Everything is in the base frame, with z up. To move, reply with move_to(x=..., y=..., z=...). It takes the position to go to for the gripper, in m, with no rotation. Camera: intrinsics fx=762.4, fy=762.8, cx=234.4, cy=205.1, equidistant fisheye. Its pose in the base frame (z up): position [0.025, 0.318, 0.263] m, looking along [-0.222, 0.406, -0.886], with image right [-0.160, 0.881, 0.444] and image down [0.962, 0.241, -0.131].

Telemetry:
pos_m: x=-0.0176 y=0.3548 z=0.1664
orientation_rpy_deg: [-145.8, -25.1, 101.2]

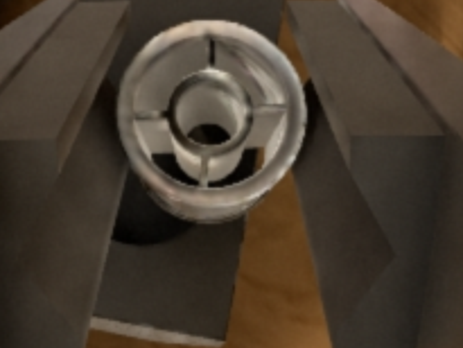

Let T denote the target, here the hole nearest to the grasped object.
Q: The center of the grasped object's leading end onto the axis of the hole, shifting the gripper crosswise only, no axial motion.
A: move_to(x=-0.0129, y=0.3450, z=0.1621)
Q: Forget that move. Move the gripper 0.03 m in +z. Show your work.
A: Now at x=-0.0176 y=0.3548 z=0.1664
Move by x=0.0000 y=0.0000 z=0.0300
x: -0.0176 + 0.0000 = -0.0176
y: 0.3548 + 0.0000 = 0.3548
z: 0.1664 + 0.0300 = 0.1964
Final answer: move_to(x=-0.0176, y=0.3548, z=0.1964)
